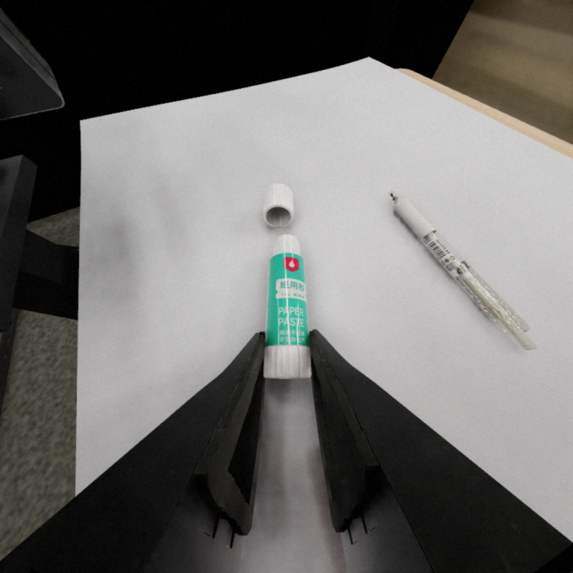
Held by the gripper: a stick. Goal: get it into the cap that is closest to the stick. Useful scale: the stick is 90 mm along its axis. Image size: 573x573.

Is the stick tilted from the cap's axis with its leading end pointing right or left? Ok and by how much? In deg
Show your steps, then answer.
Leading end at (286, 242)
50 mm back along its center line: (287, 304)
If it were straight, that would be at (287, 306)
The difference has a component of 0.2 px left
At about 1.59 px/mm, that's 0.2 / 1.59 = 0.1 mm
Its tail end leans asin(0.1 / 50) = 0° that way
Final answer: 0 degrees
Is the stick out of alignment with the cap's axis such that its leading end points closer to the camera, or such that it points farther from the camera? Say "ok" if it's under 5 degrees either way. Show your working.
Leading end at (286, 242)
50 mm back along its center line: (287, 304)
If it were straight, that would be at (287, 306)
The difference has a component of 1.1 px closer to the camera
At about 0.48 px/mm, that's 1.1 / 0.48 = 2.3 mm
Its tail end leans asin(2.3 / 50) = 3° that way, so its leading end points farther from the camera
Final answer: ok
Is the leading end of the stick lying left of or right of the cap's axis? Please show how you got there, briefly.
Leading end at (286, 242), cap at (278, 217)
Gap along the axis ≈ 28.0 mm
Pushed straight in, it lands at (286, 215)
Its miss has a component of 7.8 px right
Scale that way ≈ 1.2 px/mm
Offset = 7.8 / 1.2 = 6.5 mm
Final answer: Right
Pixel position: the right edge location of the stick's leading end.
(298, 242)
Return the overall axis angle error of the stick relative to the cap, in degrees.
3
